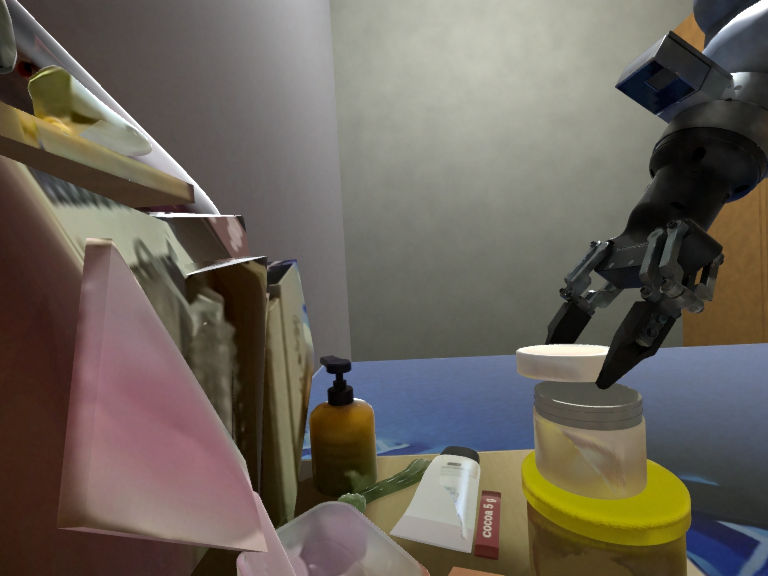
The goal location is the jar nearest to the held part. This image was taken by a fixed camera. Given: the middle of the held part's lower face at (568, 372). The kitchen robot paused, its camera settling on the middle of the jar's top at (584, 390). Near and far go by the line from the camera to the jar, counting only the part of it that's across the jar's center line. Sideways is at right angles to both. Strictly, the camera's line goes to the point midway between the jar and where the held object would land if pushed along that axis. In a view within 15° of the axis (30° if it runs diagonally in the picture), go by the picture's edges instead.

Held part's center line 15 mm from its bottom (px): (566, 351)
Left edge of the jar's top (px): (533, 387)
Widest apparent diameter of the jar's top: 107 px
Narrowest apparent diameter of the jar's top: 28 px
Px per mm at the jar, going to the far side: 0.5
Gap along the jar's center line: 6.5 mm
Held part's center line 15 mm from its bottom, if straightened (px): (567, 351)
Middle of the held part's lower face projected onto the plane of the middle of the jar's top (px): (568, 381)
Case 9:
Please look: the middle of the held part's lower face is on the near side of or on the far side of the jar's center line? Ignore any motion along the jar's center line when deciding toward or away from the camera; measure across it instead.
Far side
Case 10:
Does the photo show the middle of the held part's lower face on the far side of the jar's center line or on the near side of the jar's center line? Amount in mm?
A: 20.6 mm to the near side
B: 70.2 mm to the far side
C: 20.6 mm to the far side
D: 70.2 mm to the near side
C
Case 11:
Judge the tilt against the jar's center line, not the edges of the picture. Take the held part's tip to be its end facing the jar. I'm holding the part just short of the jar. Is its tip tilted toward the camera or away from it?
Toward the camera.
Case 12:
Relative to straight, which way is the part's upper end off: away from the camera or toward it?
Its upper end is off away from the camera.
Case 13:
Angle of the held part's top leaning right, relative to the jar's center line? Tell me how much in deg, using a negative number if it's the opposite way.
-1.7
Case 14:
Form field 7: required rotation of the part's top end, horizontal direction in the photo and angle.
Right, 1.7°
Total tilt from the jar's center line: 4.3 degrees
